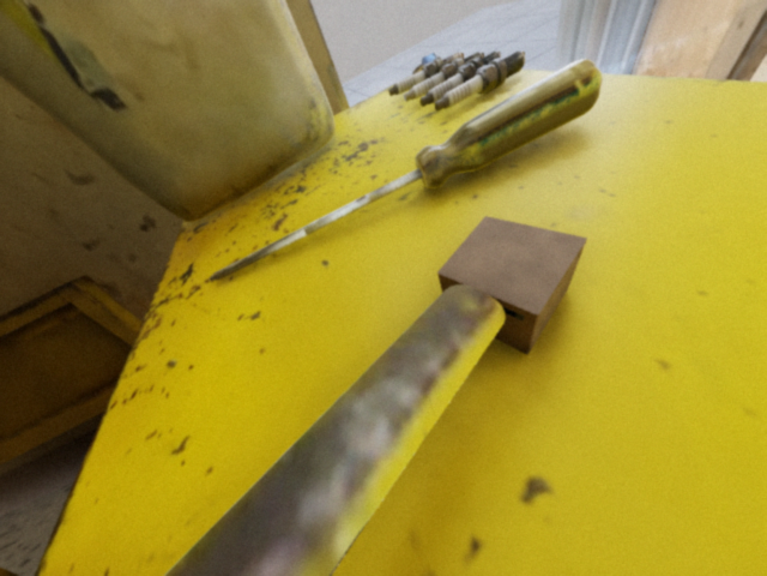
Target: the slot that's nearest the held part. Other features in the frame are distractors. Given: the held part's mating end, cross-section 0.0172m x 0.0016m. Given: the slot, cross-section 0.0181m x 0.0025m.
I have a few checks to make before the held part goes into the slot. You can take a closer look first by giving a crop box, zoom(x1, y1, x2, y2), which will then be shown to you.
zoom(260, 190, 590, 520)
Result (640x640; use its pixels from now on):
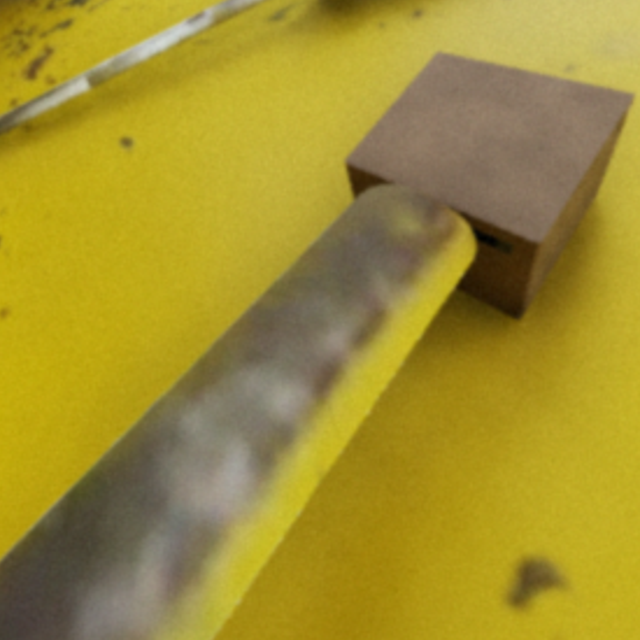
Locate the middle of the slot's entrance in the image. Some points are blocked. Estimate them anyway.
(438, 217)
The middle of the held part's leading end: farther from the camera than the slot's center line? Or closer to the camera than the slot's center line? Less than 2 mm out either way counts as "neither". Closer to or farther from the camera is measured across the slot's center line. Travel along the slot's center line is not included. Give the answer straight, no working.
closer
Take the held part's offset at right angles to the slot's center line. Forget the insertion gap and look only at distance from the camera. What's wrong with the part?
Too close to the camera.
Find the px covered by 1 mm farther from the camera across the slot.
3.1
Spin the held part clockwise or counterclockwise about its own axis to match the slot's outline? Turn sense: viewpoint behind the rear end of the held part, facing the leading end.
counterclockwise
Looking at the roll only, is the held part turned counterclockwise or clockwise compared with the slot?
clockwise
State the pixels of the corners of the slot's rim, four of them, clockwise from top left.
(387, 191), (497, 239), (496, 247), (388, 200)
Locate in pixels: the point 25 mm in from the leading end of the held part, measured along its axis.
(334, 318)
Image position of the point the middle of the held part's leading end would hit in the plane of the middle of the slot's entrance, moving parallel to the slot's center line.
(441, 192)
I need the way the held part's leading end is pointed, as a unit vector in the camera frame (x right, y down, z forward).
[0.67, -0.54, 0.50]
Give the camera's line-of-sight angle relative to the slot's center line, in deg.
61
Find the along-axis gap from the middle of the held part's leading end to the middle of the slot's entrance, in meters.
0.0022
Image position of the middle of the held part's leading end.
(433, 202)
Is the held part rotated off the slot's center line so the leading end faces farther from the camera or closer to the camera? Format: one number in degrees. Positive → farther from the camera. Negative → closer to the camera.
15
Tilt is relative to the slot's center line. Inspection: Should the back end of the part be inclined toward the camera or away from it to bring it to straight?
The back end should be inclined 15° away from the camera.
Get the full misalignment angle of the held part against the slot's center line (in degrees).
15
